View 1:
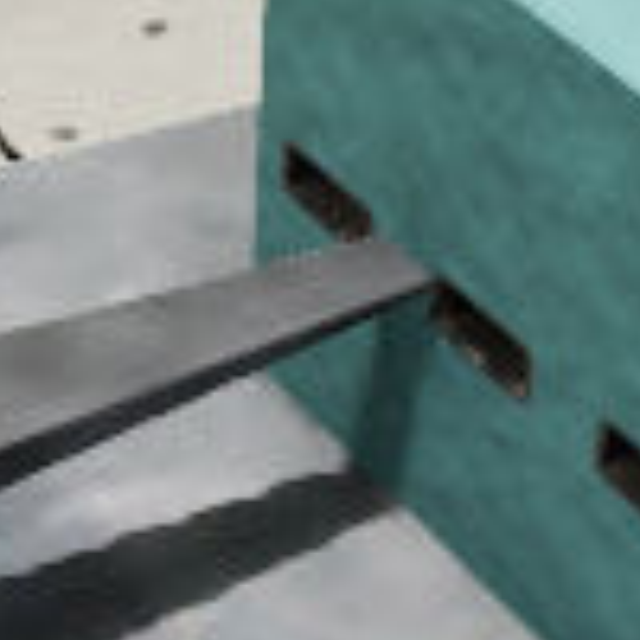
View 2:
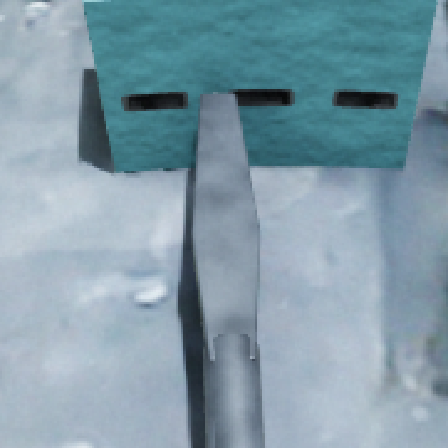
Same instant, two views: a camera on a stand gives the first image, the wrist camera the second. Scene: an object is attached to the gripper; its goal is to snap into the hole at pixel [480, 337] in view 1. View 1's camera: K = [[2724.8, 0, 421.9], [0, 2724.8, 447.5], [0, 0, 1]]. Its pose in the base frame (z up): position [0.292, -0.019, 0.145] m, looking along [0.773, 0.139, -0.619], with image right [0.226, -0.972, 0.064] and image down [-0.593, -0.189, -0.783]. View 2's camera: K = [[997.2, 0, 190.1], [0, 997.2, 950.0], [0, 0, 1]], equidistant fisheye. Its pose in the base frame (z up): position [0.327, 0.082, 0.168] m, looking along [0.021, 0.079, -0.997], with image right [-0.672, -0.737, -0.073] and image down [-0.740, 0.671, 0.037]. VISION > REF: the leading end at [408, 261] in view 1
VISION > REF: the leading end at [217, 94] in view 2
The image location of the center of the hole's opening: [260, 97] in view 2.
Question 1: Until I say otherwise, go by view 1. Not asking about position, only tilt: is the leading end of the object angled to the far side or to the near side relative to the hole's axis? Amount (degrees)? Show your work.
If it were straight, the object would be seen about 60° from end-on
It's seen about 59° from end-on
Its back end leans 60 - 59 = 1° to the near side, so its leading end points to the far side
Final answer: 1° to the far side
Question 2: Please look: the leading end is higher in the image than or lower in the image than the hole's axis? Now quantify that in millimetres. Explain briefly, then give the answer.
Leading end at [408, 261], hole at [480, 337]
Gap along the axis ≈ 0.7 mm
Pushed straight in, it lands at [418, 258]
Its miss has a component of 95.9 px toward the top of the picture
Scale that way ≈ 17.78 px/mm
Offset = 95.9 / 17.78 = 5.4 mm
Final answer: 5.4 mm higher
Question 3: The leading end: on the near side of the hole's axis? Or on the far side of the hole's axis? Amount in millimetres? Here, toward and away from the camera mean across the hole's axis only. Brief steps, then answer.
View 1: leading end at [408, 261], hole at [480, 337]
View 2: leading end at [217, 94], hole at [260, 97]
Let g be the gap along the axis, d the offset away from view 1's camera, and s the offset downward in view 1
s ≈ -5.4 mm
In view 1 it looks 2.3 mm out along the axis: 0.86 g + 0.52 d + 0.01 s = 2.3
In view 2 it looks -6.1 mm across the axis (right is positive): -0.77 d + 0.64 s = -6.1
Solving: g = 0.7 mm, d = 3.4 mm
Final answer: 3.4 mm to the far side
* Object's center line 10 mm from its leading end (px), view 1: [261, 313]
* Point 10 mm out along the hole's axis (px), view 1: [331, 393]
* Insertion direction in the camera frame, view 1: [0.81, -0.32, 0.49]
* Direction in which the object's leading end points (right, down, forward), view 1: [0.81, -0.32, 0.50]
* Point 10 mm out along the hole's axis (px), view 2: [264, 141]
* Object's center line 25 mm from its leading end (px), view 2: [224, 211]
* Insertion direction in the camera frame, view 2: [-0.02, -1.00, -0.04]
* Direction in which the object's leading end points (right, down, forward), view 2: [-0.02, -1.00, -0.03]
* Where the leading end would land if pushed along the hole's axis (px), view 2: [217, 91]
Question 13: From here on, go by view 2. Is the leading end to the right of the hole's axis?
No
